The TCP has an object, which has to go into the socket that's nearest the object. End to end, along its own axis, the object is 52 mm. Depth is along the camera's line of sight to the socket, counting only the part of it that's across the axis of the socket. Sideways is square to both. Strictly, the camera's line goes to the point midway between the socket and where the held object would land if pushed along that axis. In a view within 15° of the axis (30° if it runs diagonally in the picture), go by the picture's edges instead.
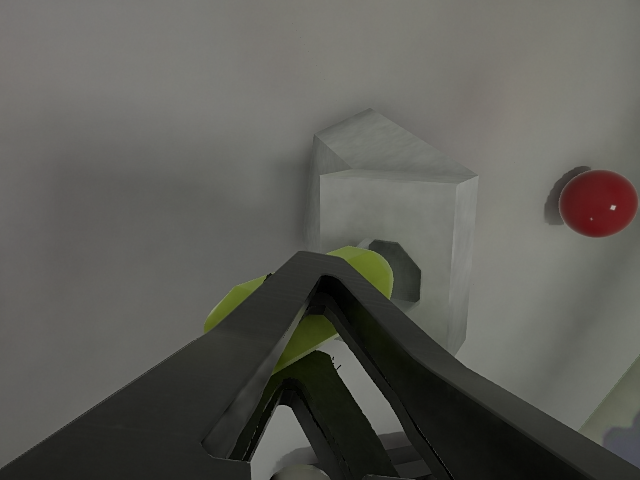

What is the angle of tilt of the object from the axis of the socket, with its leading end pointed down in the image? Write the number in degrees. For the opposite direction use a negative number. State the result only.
5

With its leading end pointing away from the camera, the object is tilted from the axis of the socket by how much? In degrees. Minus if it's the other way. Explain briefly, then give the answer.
If it were straight, the object would be seen about 30° from end-on
It's seen about 38° from end-on
Its rear end leans 38 - 30 = 8° away from the camera, so its leading end points towards the camera
=> -8

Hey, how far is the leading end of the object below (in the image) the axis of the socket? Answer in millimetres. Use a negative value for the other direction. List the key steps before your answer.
Leading end at [373, 274], socket at [380, 280]
Gap along the axis ≈ 1.2 mm
Pushed straight in, it lands at [375, 273]
Its miss has a component of 8.3 px up in the image
Scale that way ≈ 3.61 px/mm
Offset = 8.3 / 3.61 = 2.3 mm
=> -2.3

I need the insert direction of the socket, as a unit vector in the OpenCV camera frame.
[0.52, -0.22, 0.83]

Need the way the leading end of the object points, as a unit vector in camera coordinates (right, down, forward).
[0.65, -0.21, 0.73]

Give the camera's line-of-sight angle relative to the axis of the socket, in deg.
30 degrees

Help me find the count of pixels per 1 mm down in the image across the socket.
3.6

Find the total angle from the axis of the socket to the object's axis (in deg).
9 degrees
